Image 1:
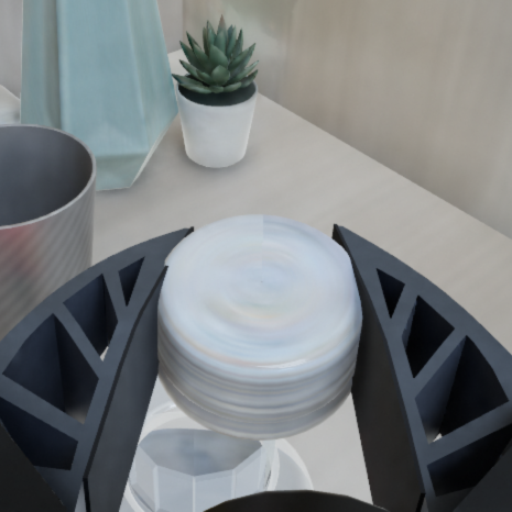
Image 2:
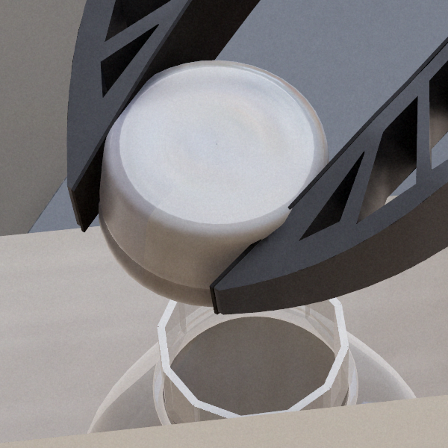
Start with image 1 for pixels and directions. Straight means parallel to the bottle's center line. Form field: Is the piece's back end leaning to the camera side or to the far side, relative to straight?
The back end leans 5° to the camera side.

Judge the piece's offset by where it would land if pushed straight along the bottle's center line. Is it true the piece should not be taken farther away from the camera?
No

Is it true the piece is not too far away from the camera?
Yes

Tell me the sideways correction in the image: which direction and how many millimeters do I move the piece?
Left, 11.5 mm

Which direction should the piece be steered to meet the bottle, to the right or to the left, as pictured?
It should be steered to the left.
